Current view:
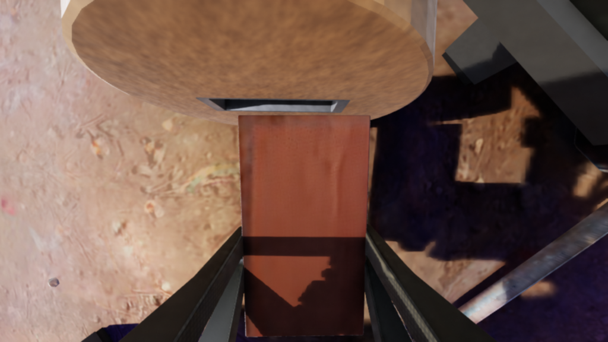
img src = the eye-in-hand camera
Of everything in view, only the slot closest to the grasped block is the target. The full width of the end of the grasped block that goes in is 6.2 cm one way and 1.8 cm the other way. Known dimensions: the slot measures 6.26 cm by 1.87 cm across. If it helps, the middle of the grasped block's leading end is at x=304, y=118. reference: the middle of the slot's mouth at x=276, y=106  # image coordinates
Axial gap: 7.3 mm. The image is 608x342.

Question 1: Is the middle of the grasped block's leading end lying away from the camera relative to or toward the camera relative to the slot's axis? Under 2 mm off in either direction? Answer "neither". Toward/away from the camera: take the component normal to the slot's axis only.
toward
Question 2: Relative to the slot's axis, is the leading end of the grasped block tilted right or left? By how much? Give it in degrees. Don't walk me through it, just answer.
left, 1°
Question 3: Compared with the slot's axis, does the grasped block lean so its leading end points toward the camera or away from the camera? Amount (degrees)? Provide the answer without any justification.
toward, 3°
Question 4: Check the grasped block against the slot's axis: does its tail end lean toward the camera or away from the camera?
away
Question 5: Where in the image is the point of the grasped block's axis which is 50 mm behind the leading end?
x=304, y=213
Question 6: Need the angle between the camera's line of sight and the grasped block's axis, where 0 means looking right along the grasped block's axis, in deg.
79°
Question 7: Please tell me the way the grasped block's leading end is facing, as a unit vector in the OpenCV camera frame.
[0.00, -1.00, -0.10]
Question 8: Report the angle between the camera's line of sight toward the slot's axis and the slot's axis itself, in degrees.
73°
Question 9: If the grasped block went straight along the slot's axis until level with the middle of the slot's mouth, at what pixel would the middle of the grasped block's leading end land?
x=304, y=104
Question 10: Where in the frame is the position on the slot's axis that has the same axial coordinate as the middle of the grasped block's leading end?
x=276, y=119
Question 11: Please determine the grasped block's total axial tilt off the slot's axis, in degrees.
3°
